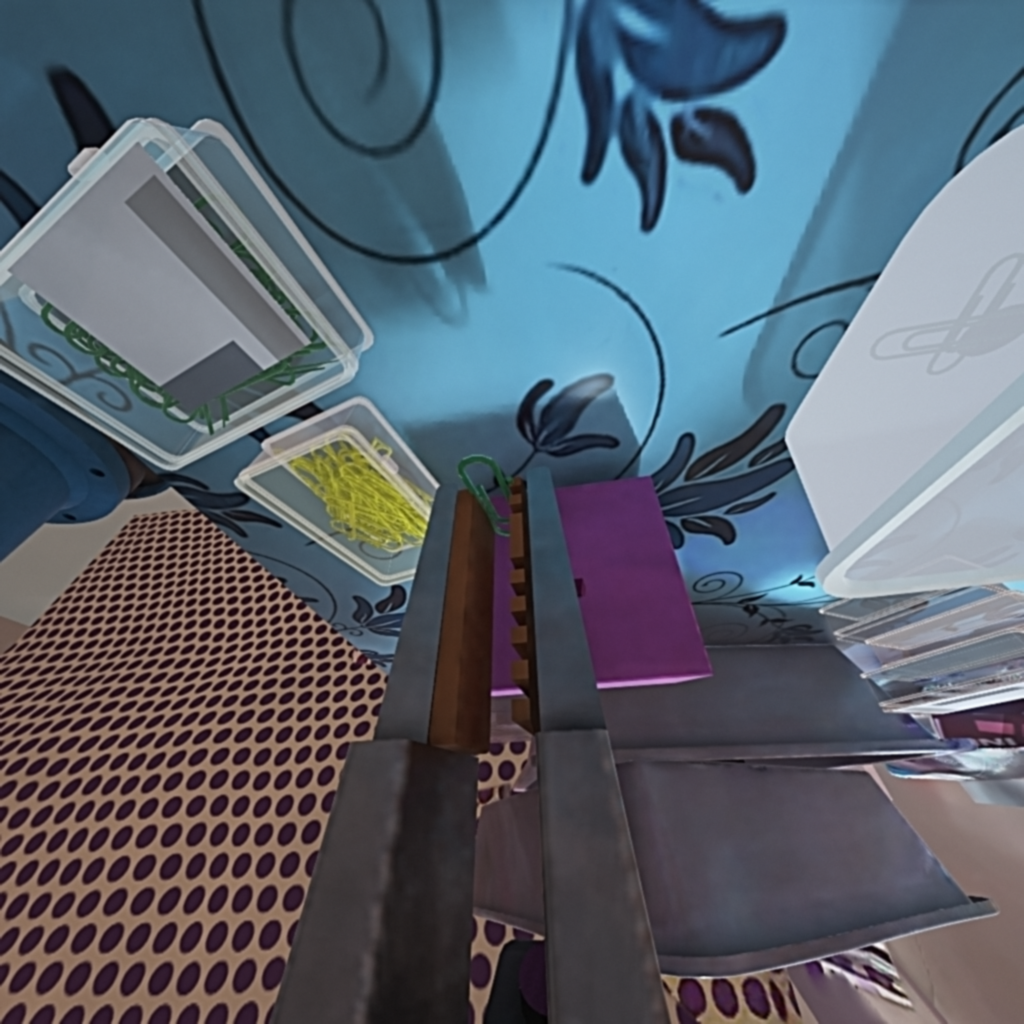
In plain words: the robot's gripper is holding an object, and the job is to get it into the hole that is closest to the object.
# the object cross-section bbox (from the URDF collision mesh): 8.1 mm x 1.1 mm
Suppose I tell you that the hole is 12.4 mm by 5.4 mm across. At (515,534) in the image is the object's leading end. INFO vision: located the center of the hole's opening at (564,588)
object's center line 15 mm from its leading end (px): (499,502)
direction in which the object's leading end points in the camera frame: [0.21, 0.46, 0.86]
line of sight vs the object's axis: 27°
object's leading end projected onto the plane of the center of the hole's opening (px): (531,578)
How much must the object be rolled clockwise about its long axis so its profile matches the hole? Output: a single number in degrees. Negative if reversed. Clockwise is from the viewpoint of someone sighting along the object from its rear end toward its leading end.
-1
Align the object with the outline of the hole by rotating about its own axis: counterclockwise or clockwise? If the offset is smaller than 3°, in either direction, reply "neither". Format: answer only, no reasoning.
neither
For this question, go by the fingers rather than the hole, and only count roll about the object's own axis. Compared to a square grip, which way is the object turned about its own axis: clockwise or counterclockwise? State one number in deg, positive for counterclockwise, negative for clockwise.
-1
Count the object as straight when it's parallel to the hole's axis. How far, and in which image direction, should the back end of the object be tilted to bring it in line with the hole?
3° to the right
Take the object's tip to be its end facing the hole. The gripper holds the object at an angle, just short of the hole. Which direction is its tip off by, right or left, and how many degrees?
Right, 3 degrees
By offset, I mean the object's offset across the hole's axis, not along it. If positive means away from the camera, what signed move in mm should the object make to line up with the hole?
-5.1 mm
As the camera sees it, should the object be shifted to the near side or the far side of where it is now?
the near side
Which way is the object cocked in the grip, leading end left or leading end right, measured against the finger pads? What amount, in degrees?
1° left
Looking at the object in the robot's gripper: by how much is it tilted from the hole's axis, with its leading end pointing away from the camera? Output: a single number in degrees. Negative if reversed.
1
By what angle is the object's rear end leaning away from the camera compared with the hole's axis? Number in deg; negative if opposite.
-1
